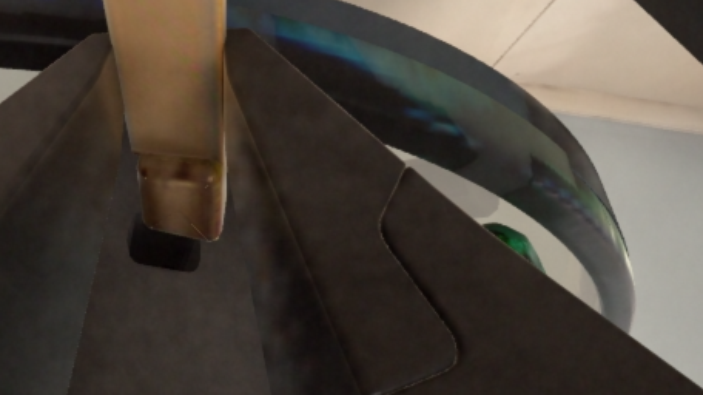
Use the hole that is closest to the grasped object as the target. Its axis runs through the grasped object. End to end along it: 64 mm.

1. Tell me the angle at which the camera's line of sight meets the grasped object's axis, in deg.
34°
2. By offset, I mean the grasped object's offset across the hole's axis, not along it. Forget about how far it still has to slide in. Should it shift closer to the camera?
No
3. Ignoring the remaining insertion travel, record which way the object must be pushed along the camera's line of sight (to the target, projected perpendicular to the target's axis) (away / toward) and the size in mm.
Away, 9.8 mm
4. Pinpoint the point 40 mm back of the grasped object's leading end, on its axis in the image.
(171, 49)
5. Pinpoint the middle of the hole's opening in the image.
(163, 239)
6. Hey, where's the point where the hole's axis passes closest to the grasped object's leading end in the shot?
(183, 169)
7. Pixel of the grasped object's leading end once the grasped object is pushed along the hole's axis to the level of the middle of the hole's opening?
(164, 281)
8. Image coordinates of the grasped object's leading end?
(185, 214)
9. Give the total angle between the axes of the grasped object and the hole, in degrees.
13°
